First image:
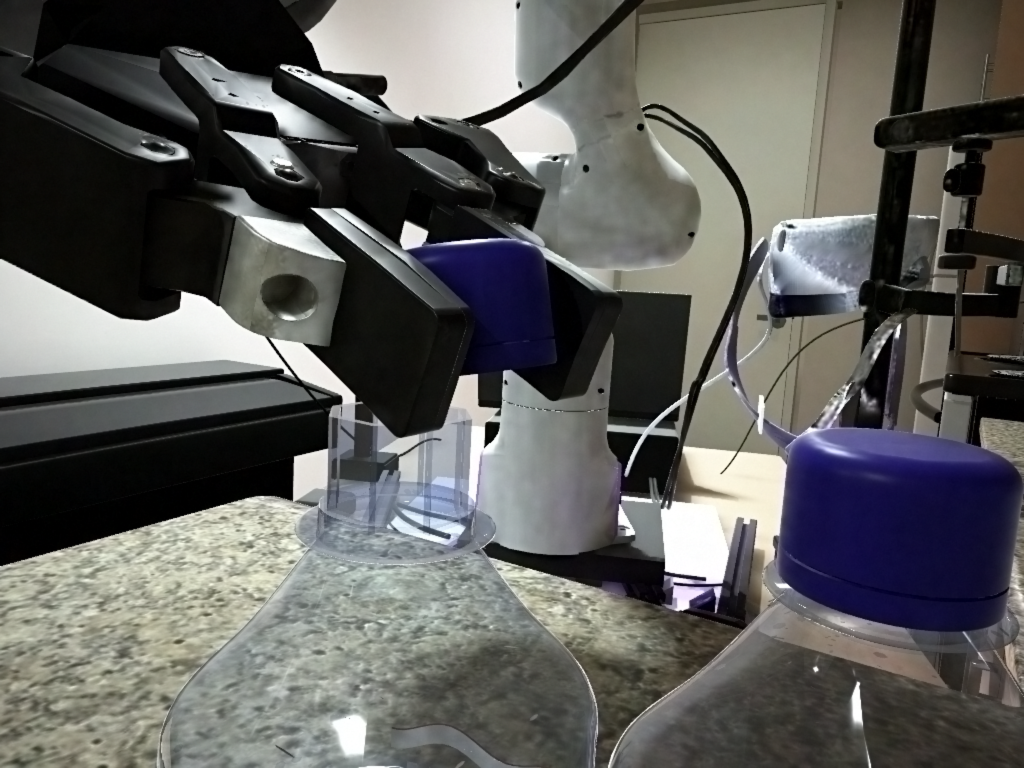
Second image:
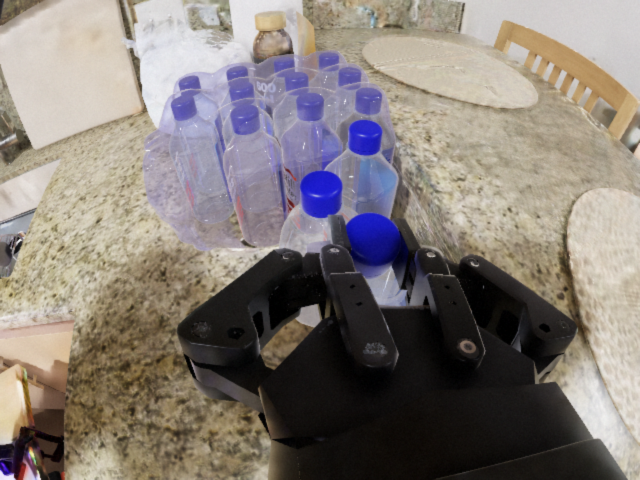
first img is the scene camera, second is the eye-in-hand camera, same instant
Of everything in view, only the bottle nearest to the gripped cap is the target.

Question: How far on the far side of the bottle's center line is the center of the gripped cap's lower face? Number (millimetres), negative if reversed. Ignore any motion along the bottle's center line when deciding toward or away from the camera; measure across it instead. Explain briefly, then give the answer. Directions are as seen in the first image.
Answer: The first image: lower end at [471, 372], bottle at [401, 412]
The second image: lower end at [366, 253], bottle at [387, 265]
Let g be the gap along the axis, d the offset away from the first image's camera, and s the offset to the right in the first image
s ≈ 11.3 mm
In the first image it looks 7.1 mm out along the axis: 0.98 g + 0.18 d - 0.01 s = 7.1
In the second image it looks 2.7 mm out along the axis: 0.58 g - 0.76 d + 0.28 s = 2.7
Solving: g = 6.4 mm, d = 5.5 mm
Answer: 5.5

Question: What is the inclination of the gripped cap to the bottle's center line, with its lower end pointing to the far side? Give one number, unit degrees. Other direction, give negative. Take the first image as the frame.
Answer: -6

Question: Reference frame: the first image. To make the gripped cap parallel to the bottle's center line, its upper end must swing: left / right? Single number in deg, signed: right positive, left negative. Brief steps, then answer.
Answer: Lower end at [471, 372]
20 mm back along its center line: [457, 254]
If it were straight, that would be at [477, 252]
The difference has a component of 19.3 px left
At about 6.0 px/mm, that's 19.3 / 6.0 = 3.2 mm
Its upper end leans asin(3.2 / 20) = 9° that way, so its lower end points right
Answer: 9

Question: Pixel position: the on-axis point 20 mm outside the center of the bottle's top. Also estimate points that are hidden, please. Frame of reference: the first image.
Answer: [405, 288]

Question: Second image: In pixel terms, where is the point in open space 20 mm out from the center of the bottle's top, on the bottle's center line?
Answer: [393, 242]

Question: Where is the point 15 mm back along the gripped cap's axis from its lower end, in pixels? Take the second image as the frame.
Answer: [371, 240]

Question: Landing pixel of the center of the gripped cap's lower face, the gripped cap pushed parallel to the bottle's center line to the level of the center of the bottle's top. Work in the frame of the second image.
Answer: [365, 260]

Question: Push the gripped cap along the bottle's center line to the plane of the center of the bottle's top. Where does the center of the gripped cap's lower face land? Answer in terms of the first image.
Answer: [469, 408]
